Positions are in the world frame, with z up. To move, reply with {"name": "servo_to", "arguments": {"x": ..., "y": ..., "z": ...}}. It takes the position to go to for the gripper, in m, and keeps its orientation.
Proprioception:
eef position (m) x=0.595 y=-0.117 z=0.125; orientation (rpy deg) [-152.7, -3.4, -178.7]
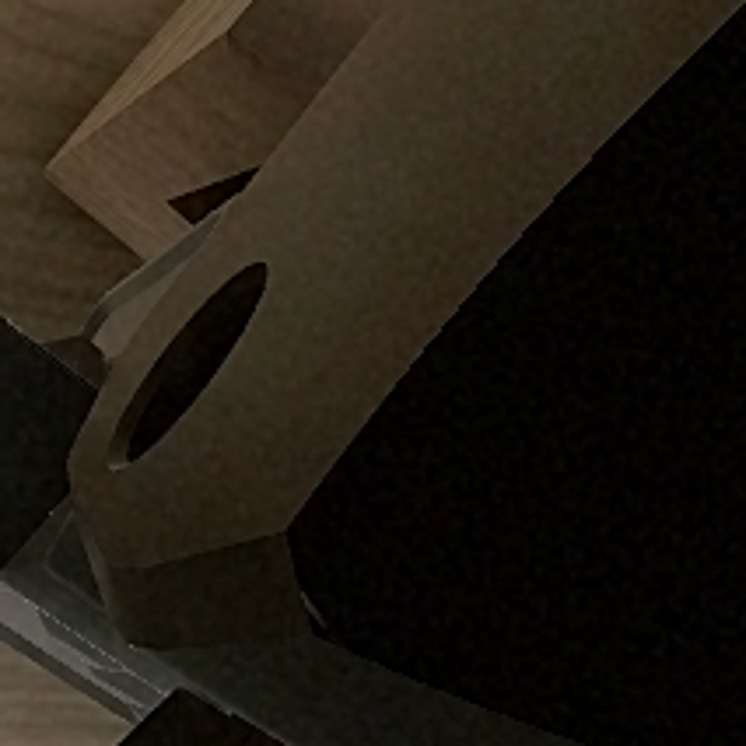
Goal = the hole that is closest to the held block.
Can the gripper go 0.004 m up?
{"name": "servo_to", "arguments": {"x": 0.595, "y": -0.117, "z": 0.129}}
